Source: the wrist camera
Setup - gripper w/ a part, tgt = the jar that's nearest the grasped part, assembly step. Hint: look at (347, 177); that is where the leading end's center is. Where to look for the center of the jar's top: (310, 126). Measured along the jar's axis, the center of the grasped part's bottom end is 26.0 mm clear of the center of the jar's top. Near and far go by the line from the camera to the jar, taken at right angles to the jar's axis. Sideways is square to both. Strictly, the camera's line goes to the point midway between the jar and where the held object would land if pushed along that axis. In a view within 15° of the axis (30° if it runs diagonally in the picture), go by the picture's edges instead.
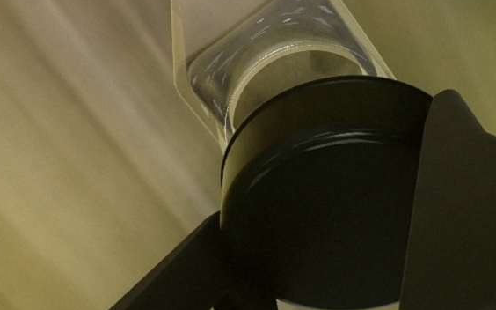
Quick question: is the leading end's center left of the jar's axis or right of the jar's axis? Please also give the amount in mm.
1.9 mm right

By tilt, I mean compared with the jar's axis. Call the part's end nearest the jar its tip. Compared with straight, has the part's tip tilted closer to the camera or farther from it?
Closer to the camera.

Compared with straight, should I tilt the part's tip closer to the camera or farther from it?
Farther from the camera.

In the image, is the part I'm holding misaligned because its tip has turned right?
Yes

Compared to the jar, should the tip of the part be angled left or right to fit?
Left.
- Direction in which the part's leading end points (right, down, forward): [-0.07, -0.63, 0.77]
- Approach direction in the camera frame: [-0.21, -0.39, 0.89]
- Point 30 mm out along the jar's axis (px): (341, 192)
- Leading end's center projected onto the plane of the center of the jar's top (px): (319, 122)
